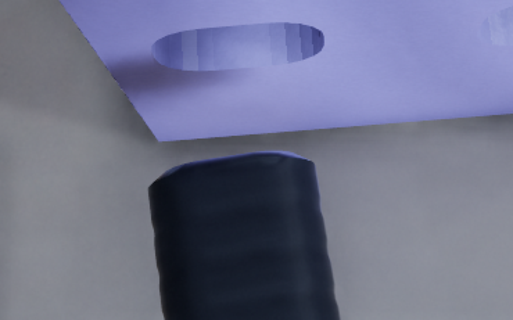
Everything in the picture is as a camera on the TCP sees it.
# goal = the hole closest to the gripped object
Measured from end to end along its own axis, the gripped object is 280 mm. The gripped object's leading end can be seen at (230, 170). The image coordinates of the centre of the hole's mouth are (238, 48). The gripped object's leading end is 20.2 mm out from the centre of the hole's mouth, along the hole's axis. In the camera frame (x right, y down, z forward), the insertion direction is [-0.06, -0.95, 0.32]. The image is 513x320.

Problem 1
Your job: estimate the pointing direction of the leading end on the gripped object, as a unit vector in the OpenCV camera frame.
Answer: [-0.14, -0.91, 0.38]
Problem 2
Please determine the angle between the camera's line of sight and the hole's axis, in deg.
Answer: 72°
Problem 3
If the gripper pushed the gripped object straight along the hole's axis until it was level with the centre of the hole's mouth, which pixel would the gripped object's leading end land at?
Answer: (223, 59)
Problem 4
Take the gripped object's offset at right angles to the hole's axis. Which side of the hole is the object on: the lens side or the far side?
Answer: the far side
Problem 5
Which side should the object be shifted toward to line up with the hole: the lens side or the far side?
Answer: the lens side
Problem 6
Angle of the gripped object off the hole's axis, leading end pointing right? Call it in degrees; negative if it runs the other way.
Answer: -5
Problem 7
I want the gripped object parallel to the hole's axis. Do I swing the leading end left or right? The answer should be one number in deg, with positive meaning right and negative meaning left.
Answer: 5
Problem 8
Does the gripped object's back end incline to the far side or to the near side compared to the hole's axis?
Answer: near side
